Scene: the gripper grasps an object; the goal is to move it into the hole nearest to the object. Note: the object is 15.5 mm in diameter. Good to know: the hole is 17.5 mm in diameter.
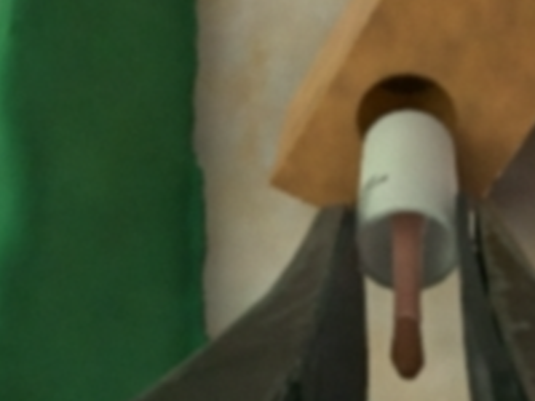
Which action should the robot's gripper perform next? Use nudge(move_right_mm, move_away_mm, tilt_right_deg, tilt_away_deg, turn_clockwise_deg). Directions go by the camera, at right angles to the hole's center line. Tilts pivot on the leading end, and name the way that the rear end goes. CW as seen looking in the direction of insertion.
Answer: nudge(-0.3, -4.6, 1, -1, 0)
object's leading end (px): (408,149)
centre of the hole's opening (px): (406,120)
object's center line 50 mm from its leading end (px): (407,332)
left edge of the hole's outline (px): (355,120)
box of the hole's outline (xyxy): [355, 73, 456, 164]
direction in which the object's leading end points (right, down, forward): [-0.06, -0.47, 0.88]
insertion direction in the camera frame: [-0.07, -0.46, 0.88]
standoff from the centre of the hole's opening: 2.2 mm
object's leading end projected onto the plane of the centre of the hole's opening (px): (408,143)
